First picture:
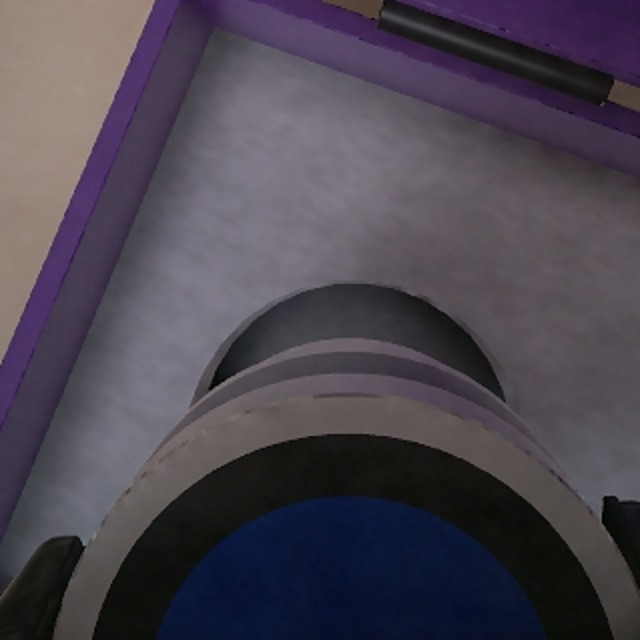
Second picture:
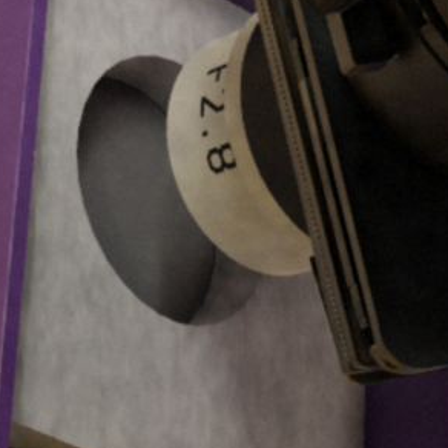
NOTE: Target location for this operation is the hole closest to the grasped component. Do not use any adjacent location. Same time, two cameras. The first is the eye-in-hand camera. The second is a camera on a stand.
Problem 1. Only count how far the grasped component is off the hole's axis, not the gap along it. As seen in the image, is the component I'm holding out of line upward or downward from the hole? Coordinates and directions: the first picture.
downward
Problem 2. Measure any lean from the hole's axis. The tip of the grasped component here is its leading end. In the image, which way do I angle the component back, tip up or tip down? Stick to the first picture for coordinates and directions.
Tip down
